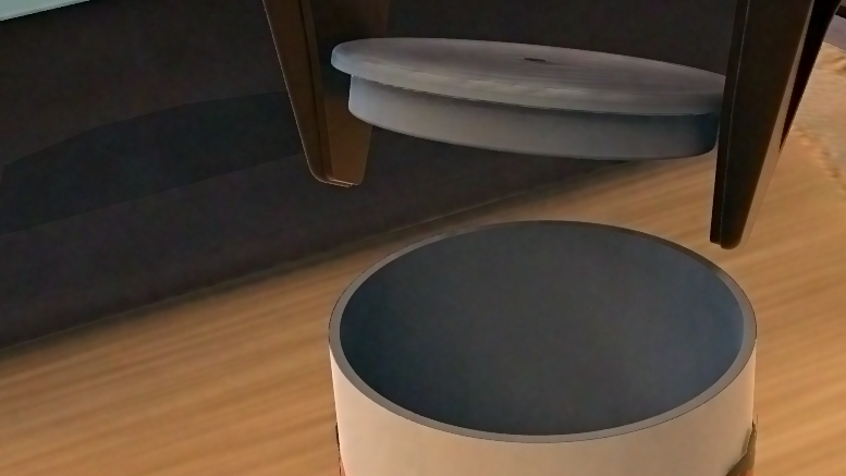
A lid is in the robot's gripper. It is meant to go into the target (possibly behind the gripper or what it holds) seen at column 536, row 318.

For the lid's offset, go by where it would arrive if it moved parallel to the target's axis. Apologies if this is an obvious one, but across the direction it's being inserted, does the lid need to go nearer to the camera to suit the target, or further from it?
nearer
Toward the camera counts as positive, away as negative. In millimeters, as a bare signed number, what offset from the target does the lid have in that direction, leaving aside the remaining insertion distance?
-21.2
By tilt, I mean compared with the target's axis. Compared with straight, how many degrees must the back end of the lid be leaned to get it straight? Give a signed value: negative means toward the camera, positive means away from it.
-16°
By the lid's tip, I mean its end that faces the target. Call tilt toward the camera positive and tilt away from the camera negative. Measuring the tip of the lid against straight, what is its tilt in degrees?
+16°
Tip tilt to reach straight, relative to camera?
16° away from the camera.
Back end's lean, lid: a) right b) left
a
